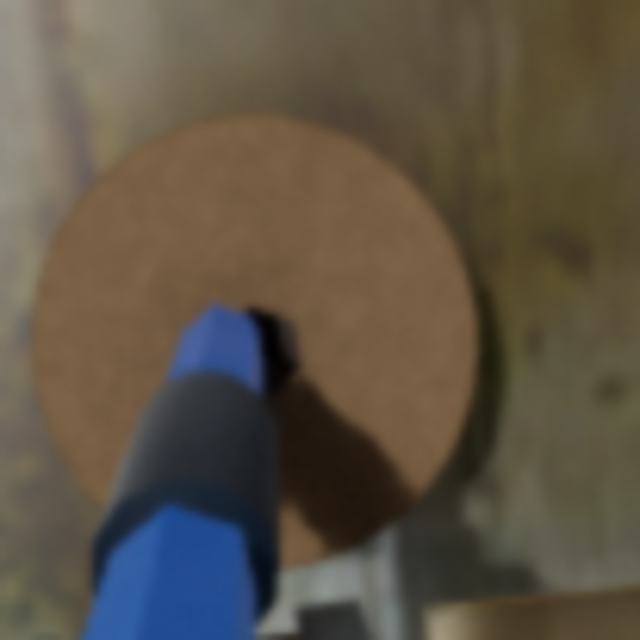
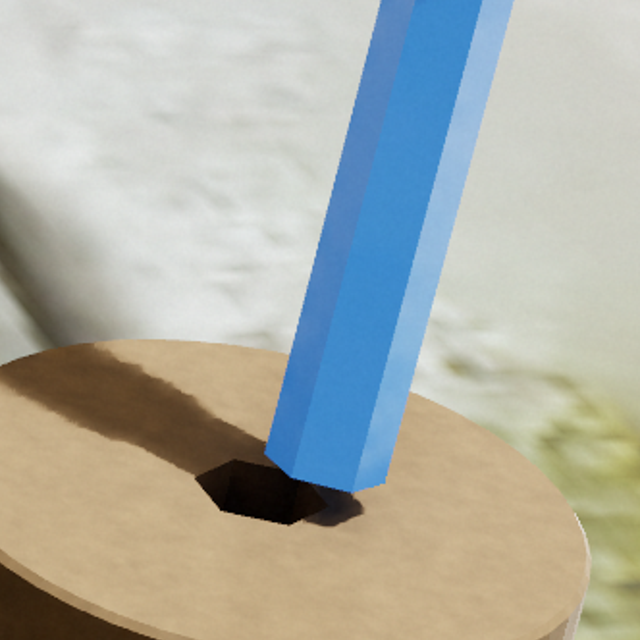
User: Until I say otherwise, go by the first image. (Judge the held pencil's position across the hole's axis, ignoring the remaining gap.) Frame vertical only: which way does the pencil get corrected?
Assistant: Toward the bottom
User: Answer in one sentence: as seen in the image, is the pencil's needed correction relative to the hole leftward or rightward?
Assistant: Its needed correction is rightward.
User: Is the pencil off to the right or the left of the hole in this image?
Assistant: The left
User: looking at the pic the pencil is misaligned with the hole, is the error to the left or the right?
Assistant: to the left
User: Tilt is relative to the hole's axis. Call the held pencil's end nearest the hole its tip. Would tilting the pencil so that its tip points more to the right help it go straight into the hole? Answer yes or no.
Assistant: no
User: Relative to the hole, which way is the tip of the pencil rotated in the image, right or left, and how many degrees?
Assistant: Right, 4.5 degrees
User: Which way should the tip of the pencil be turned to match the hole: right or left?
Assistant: Left
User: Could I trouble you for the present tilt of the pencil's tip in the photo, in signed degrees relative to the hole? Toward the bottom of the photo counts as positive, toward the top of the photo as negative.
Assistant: -6.8°
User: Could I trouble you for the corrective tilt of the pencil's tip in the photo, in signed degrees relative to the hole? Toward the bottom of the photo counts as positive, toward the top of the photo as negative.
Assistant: +6.8°
